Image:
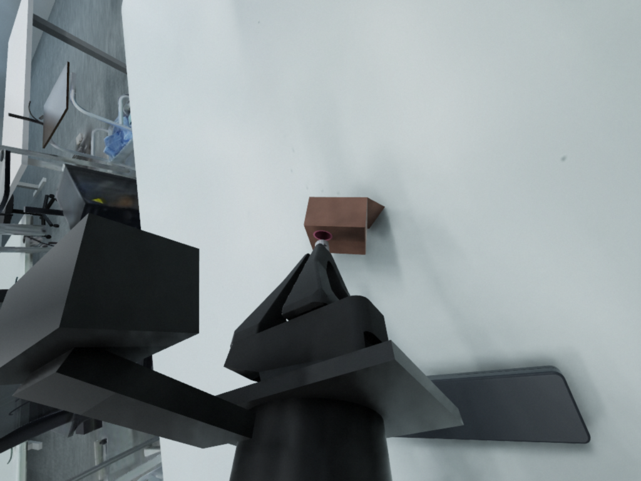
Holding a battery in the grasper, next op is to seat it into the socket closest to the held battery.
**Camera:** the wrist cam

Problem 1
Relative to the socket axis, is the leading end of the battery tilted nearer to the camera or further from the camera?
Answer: Further
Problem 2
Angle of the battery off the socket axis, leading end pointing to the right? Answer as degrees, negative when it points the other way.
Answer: -10
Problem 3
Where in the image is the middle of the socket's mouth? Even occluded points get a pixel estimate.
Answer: [322, 235]
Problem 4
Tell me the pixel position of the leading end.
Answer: [321, 243]
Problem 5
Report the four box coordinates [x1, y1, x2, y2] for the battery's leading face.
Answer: [315, 238, 328, 247]
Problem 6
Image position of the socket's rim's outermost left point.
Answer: [314, 234]
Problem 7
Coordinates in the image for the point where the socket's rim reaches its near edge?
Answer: [323, 231]
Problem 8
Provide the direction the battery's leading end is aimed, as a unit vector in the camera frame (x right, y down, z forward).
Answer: [-0.07, -0.73, 0.68]
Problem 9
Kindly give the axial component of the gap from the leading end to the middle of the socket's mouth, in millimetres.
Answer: 7 mm
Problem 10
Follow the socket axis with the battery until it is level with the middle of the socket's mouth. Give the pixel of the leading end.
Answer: [322, 235]
